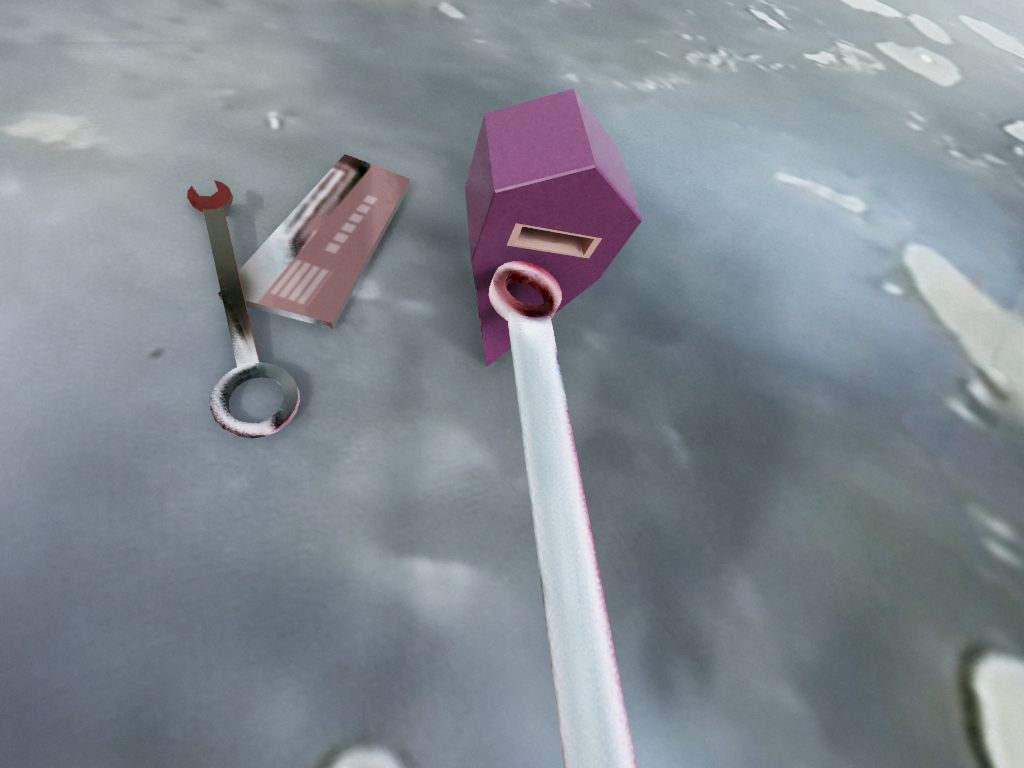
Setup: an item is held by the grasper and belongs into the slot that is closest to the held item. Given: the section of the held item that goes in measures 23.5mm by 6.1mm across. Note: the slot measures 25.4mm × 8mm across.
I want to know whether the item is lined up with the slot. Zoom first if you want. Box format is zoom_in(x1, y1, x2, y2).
zoom_in(360, 120, 740, 500)
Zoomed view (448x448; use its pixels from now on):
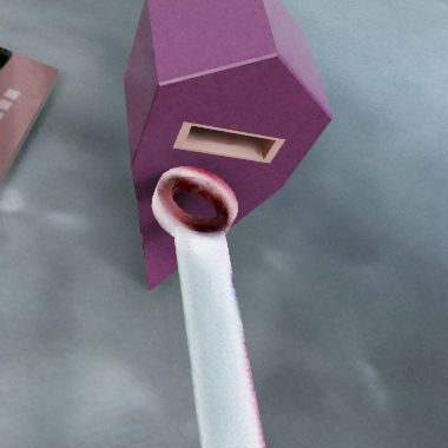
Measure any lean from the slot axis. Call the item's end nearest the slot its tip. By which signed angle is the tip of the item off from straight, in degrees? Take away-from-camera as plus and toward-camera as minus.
+5°
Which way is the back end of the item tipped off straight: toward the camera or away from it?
The back end is tipped toward the camera.
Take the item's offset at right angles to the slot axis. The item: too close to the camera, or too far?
Too far
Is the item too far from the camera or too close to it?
Too far from the camera, by 6.1 mm.
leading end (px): [189, 174]
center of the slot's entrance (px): [229, 143]
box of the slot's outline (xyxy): [182, 125, 276, 160]
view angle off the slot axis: 47°
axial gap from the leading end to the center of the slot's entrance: 2.6 mm
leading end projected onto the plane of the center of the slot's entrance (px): [188, 167]
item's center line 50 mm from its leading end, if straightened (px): [213, 330]
